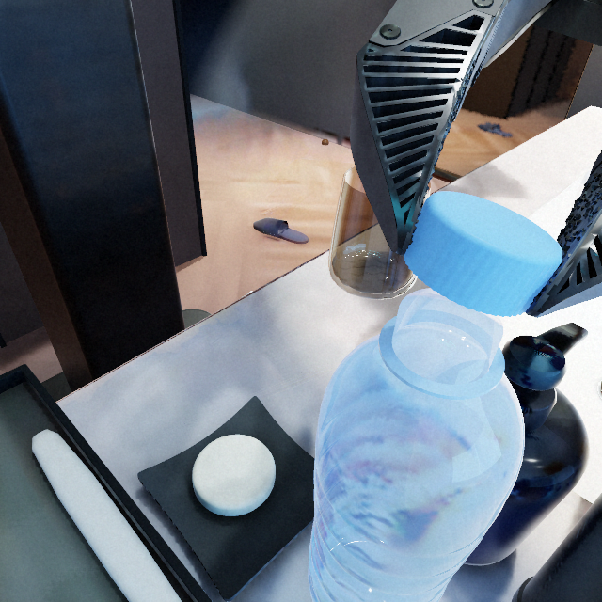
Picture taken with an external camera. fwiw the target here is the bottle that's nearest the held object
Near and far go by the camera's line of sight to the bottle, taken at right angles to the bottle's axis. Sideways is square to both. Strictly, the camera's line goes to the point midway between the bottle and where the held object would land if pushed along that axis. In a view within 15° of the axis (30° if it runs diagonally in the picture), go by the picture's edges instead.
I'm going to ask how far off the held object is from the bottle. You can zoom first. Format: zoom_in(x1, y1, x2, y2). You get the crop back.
zoom_in(372, 170, 602, 400)
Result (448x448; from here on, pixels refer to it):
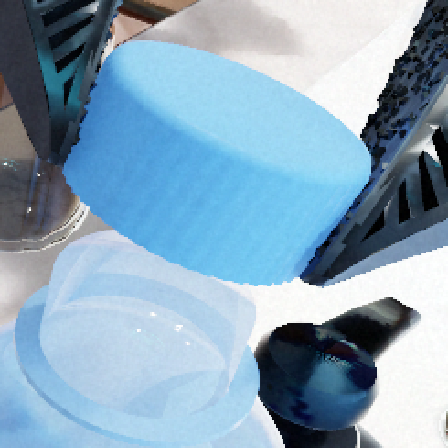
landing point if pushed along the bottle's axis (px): (155, 287)
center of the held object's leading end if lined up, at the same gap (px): (178, 204)
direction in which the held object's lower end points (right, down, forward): [-0.27, 0.79, 0.56]

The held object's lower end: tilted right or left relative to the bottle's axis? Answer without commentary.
left

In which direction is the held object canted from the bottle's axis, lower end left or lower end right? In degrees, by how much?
11.2 degrees left

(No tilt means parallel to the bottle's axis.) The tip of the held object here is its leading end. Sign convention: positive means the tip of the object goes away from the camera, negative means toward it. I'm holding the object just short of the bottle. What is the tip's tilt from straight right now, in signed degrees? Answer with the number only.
-8.3
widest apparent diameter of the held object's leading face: 269 px
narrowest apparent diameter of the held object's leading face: 103 px
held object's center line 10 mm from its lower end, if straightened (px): (204, 129)
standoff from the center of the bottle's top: 1.29 cm

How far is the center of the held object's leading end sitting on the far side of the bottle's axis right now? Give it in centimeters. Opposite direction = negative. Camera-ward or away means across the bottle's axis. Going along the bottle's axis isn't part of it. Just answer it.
0.04
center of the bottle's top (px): (152, 288)
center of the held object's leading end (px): (181, 203)
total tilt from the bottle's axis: 13.9 degrees
